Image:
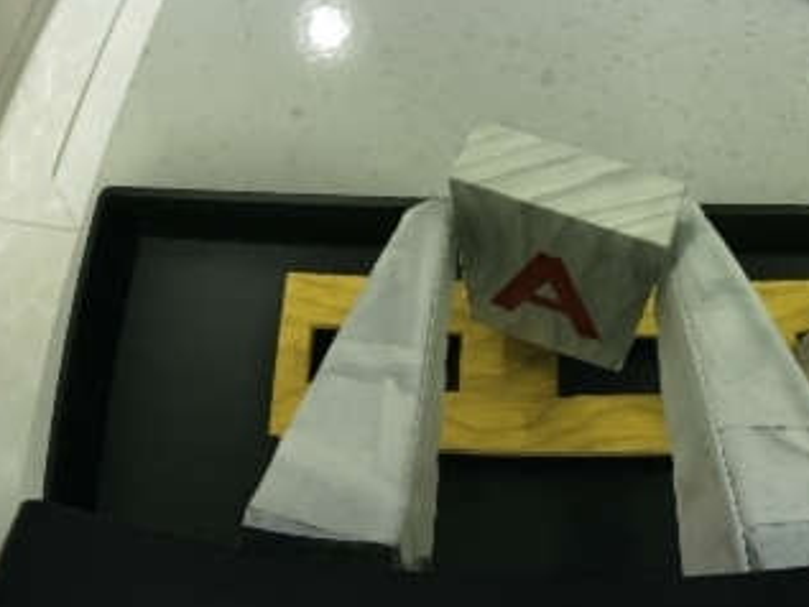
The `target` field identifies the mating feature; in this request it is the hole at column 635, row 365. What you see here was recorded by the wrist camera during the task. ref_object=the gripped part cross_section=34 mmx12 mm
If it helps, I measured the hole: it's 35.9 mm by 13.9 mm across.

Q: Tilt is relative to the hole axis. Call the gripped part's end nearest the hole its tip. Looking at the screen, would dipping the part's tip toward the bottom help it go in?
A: No
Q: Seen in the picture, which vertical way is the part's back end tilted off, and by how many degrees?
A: Up, 8°
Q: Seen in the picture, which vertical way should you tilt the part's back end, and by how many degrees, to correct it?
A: Down, 8°
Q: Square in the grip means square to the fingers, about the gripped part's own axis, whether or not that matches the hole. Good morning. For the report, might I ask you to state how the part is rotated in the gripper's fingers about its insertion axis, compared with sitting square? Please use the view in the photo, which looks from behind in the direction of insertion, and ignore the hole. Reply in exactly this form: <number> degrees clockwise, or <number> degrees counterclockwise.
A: 19 degrees clockwise
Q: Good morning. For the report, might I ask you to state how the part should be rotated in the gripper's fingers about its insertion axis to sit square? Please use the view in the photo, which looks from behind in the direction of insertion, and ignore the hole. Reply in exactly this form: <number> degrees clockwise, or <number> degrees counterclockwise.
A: 19 degrees counterclockwise
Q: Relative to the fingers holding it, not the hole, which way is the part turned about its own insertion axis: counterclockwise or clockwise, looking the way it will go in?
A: Clockwise
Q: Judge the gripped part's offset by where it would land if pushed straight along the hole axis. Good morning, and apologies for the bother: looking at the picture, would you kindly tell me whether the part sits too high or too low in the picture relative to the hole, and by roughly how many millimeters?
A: Too high, by 7.3 mm
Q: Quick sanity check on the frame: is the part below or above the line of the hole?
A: Above
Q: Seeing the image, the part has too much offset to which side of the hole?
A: The left
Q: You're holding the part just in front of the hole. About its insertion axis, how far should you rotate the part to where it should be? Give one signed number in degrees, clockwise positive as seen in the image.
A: -20°
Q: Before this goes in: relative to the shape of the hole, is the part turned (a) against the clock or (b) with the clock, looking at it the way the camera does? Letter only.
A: b
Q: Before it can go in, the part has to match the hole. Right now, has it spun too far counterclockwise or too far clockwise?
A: clockwise
